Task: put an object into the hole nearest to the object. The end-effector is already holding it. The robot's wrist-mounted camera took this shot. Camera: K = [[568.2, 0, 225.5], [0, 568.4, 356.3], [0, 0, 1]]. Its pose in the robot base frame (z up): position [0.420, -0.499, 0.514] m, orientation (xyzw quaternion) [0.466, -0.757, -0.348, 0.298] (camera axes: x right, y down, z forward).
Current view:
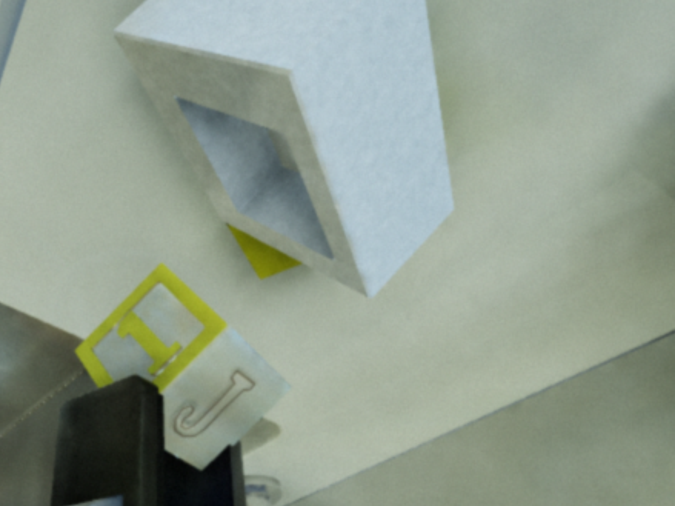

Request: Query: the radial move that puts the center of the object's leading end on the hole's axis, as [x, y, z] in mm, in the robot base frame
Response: [19.7, 3.3, -4.9]
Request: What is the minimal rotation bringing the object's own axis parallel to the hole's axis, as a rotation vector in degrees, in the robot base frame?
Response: [6, 4, -6]
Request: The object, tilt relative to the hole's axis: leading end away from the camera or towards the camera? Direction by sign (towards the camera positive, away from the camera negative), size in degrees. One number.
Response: 9
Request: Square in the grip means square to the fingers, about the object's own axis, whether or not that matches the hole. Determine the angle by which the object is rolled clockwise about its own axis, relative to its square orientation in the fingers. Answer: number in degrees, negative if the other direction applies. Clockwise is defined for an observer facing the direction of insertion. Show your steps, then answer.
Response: Across its leading end, its midline runs from [191, 289] to [258, 355]
Square in the fingers, that would run from [193, 291] to [256, 353]
So it's rolled about 3° counterclockwise
Answer: -3
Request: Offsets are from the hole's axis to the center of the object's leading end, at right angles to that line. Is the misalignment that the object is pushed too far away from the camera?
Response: Yes
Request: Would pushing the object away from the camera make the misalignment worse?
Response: Yes
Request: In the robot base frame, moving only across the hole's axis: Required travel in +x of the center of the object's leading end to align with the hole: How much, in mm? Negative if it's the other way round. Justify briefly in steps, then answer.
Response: Move right ≈ -18.0 mm, along [-0.70, -0.40, 0.59]
Move away from the camera ≈ -9.9 mm, along [-0.71, 0.39, -0.58]
x: -18.0 × -0.7 + -9.9 × -0.71 = 19.6 mm
Answer: 19.6
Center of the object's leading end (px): [227, 325]
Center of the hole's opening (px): [256, 180]
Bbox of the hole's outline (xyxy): [173, 95, 335, 261]
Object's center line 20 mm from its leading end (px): [168, 387]
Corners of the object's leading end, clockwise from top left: [161, 261], [226, 322], [292, 387], [228, 327]
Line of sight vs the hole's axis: 69 degrees
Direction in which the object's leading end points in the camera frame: [0.69, -0.72, -0.03]
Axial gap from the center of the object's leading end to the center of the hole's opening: 25.5 mm
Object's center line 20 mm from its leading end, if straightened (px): [167, 387]
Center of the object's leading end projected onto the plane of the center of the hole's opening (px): [301, 248]
